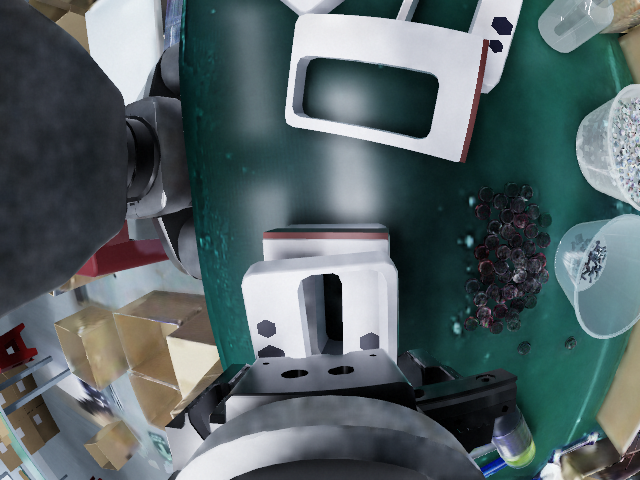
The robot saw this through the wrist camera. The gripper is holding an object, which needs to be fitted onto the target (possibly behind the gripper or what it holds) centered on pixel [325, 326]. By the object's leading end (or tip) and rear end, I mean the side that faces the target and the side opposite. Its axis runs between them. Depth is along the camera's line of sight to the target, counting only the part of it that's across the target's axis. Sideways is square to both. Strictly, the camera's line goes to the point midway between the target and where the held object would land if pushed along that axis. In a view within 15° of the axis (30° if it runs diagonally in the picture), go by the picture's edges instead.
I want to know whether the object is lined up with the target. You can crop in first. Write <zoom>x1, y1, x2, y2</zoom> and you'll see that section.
<zoom>170, 150, 500, 480</zoom>
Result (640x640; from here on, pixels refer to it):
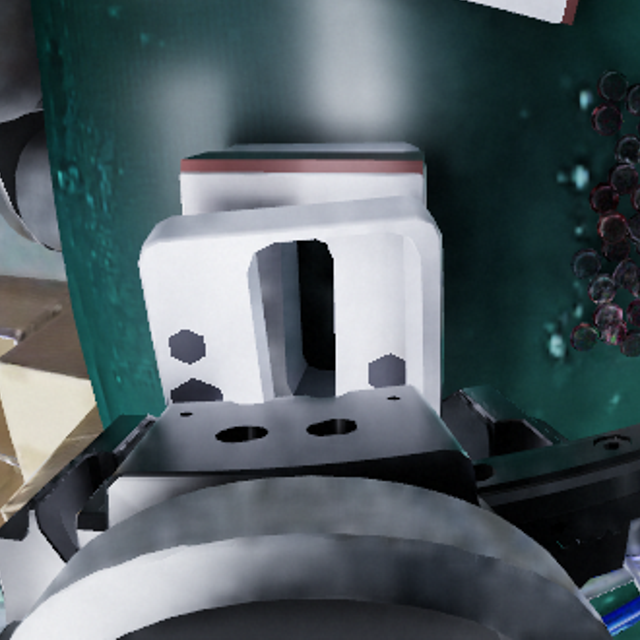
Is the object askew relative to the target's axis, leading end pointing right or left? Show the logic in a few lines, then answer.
Leading end at (305, 387)
10 mm back along its center line: (306, 409)
If it were straight, that would be at (296, 407)
The difference has a component of 9.4 px right
At about 3.97 px/mm, that's 9.4 / 3.97 = 2.4 mm
Its rear end leans asin(2.4 / 10) = 14° that way, so its leading end points left
Answer: left
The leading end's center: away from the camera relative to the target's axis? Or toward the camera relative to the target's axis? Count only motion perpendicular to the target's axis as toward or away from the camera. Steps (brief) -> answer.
Leading end at (305, 387), target at (301, 341)
Gap along the axis ≈ 12.5 mm
Pushed straight on, it lands at (314, 365)
Its miss has a component of 16.0 px away from the camera
Scale that way ≈ 3.0 px/mm
Offset = 16.0 / 3.0 = 5.3 mm
Answer: away
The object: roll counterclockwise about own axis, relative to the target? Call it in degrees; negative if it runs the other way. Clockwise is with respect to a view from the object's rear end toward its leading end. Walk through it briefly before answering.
Across its leading end, its midline runs from (182, 394) to (428, 374)
Matched to the target, that would run from (181, 389) to (428, 379)
So it's rolled about 3° counterclockwise
Answer: 3
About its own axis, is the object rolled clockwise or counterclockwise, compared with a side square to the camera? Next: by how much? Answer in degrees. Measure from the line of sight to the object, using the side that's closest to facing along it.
counterclockwise, 3°
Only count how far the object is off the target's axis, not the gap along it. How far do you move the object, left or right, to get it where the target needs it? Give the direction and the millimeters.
6.0 mm left
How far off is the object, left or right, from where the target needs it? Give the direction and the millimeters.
6.0 mm right
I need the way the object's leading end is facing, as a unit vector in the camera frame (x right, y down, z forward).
[0.00, -0.24, 0.97]
